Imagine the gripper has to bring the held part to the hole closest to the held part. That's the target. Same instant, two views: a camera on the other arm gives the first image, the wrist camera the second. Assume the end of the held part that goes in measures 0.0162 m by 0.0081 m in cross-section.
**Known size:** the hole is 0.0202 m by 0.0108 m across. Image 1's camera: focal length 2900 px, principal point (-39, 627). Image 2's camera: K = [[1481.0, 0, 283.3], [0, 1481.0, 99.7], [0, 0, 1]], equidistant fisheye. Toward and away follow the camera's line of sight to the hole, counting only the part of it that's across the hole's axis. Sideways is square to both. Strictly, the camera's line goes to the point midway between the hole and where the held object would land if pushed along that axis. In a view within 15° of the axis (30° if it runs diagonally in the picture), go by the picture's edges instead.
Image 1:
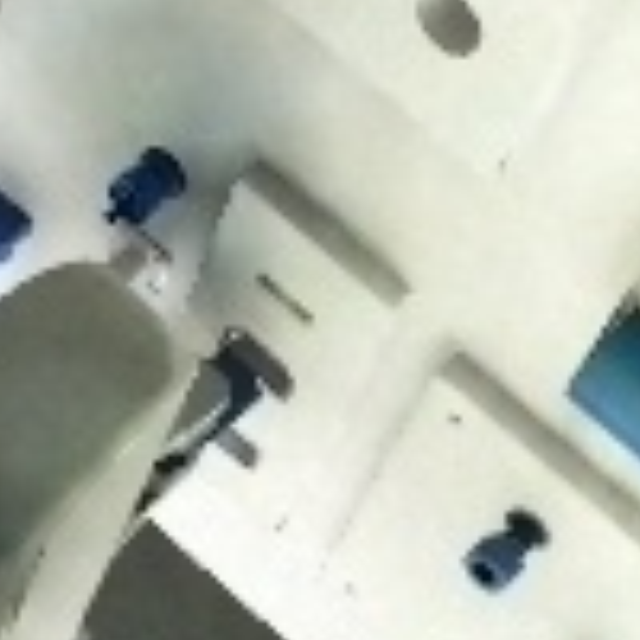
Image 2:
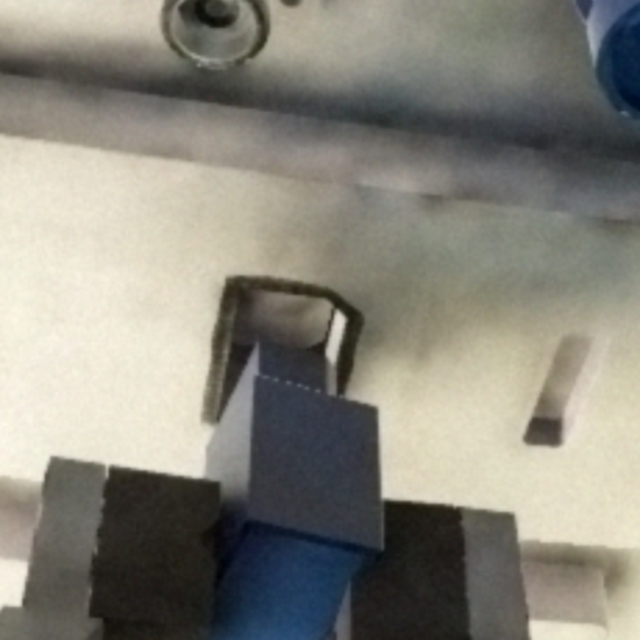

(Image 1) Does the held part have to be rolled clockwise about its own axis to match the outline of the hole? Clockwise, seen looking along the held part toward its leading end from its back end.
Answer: no
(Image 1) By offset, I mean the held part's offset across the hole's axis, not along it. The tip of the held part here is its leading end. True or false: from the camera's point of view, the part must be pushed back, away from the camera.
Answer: False
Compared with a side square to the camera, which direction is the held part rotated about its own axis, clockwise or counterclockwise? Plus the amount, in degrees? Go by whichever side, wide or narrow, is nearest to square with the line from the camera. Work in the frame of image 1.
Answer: Hard to tell from this view: somewhere between 16 deg clockwise and 28 deg counterclockwise. I'd look again from closer, or from another side.
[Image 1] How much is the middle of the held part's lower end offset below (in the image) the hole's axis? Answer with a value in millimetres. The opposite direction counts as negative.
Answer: -0.4
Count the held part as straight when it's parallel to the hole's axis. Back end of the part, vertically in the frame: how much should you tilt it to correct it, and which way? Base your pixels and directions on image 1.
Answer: 3°, down
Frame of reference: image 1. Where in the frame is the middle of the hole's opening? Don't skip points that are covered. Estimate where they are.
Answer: (257, 362)
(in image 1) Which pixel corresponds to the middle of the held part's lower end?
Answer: (240, 376)
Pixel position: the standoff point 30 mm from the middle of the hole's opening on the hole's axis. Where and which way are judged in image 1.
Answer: (180, 431)
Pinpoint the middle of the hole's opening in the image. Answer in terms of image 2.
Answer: (280, 365)
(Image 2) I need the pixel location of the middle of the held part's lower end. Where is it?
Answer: (271, 405)
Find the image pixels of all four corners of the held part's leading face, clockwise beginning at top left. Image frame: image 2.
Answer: (259, 337), (342, 360), (283, 467), (205, 447)
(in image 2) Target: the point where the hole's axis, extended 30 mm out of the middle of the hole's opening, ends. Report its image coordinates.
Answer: (264, 618)
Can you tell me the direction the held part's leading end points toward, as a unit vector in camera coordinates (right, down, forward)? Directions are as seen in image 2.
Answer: [0.02, -0.56, 0.83]
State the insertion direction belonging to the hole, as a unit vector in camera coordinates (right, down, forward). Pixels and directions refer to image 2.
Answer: [0.04, -0.60, 0.80]
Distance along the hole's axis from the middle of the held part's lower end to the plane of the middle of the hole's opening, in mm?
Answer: 6.0 mm
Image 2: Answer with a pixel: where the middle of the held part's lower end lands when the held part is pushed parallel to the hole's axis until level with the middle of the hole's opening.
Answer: (275, 360)
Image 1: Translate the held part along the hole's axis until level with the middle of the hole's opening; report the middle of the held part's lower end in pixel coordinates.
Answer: (255, 362)
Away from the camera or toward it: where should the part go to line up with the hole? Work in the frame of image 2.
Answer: Away from it
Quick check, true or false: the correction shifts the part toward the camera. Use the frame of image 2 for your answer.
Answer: False
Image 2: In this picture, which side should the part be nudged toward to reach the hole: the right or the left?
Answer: It should be nudged toward the right.
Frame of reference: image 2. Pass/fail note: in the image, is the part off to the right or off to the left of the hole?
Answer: Off to the left
